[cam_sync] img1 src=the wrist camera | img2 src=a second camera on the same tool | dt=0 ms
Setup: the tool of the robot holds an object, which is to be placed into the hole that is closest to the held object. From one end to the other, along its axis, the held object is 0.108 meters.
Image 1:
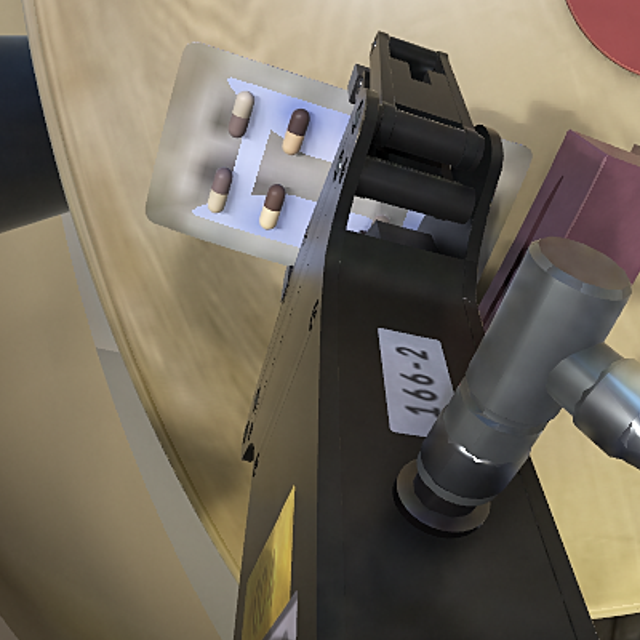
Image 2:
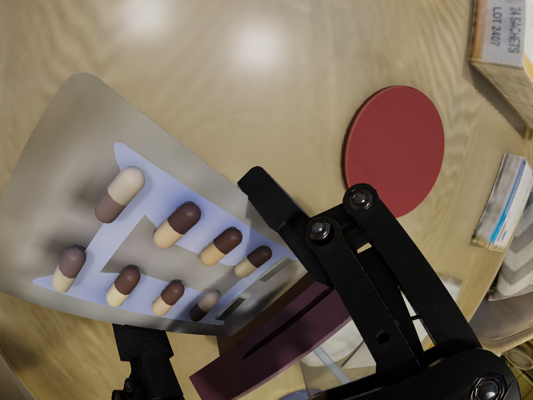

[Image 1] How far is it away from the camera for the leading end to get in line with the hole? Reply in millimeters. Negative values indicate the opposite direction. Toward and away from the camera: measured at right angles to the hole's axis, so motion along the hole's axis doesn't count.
-9.6
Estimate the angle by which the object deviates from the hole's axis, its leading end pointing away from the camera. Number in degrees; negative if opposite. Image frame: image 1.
-7.0
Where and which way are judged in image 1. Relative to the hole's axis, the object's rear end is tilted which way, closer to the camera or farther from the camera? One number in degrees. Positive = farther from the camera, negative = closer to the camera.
7.0
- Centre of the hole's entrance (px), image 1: (517, 261)
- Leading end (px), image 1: (500, 233)
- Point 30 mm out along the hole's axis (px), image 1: (431, 239)
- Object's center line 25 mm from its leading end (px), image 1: (427, 214)
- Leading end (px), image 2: (277, 299)
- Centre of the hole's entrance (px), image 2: (289, 322)
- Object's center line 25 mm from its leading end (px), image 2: (245, 291)
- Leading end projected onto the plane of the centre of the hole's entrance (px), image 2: (279, 299)
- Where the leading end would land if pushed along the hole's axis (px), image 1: (507, 235)
